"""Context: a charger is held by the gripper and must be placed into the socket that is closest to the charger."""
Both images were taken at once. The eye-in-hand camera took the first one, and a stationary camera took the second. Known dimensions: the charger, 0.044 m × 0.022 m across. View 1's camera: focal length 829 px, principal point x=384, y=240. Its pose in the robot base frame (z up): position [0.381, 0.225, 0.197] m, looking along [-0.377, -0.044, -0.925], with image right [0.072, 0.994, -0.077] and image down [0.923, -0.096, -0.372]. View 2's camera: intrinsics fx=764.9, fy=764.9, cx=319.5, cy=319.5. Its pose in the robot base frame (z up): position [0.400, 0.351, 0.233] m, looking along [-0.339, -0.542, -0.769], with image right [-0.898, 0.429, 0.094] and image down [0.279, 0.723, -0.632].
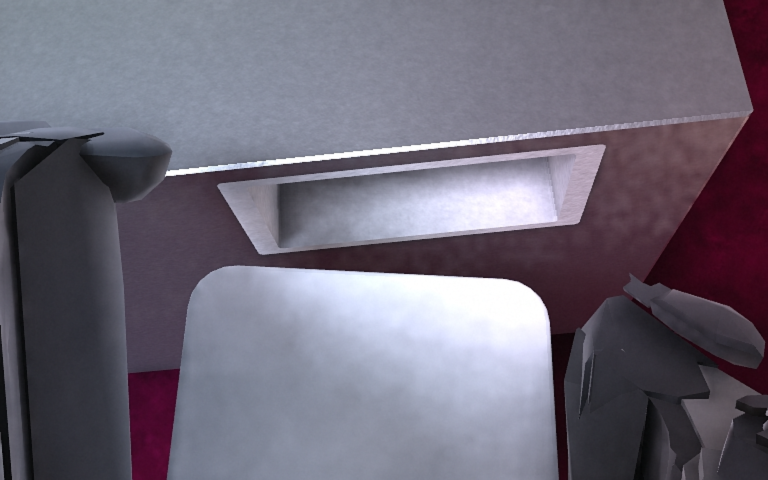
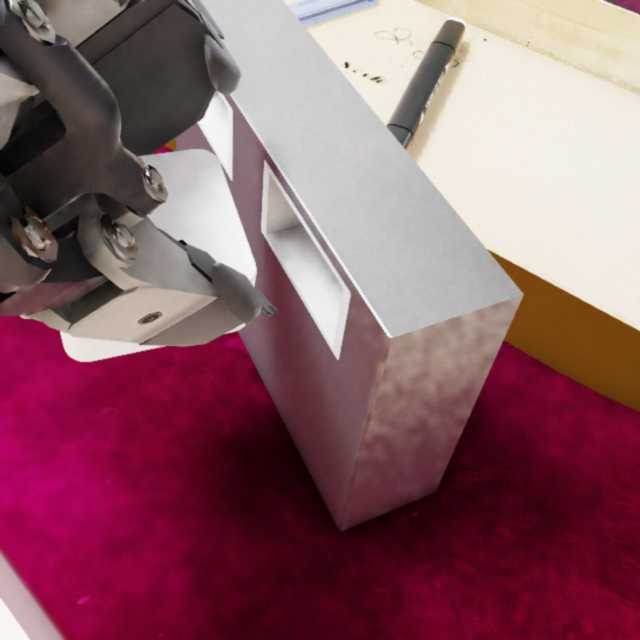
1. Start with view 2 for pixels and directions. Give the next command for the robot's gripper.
Swing the charger's back end 5 degrees down in the image and 3 degrees towards the camera, pivoting on its leading end. Twist it 9 degrees counterclockwise, as seen from its back end. Shift the charger 10 mm down in the image. Then slide it straight in.
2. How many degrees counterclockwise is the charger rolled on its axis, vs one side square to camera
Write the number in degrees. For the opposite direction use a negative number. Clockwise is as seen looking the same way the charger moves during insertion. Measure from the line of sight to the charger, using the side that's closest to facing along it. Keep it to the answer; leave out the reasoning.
+35
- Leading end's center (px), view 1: x=367, y=299
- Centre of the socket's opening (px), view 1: x=413, y=205
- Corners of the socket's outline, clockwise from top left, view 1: x=245, y=187, x=577, y=153, x=557, y=221, x=279, y=248
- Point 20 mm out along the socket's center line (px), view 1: x=426, y=334
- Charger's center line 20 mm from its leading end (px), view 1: x=362, y=450
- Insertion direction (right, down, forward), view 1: [-0.07, -0.92, 0.38]
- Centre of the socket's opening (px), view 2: x=300, y=258
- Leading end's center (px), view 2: x=234, y=236
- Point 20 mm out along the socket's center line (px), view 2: x=231, y=277
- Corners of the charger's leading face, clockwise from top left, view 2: x=216, y=150, x=260, y=275, x=252, y=322, x=212, y=204
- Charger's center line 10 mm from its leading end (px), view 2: x=196, y=242
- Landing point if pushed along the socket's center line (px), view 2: x=291, y=221
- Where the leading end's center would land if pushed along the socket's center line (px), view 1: x=360, y=191
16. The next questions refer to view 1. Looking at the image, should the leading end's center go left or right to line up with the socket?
Right
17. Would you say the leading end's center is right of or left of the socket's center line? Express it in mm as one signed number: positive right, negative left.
-8
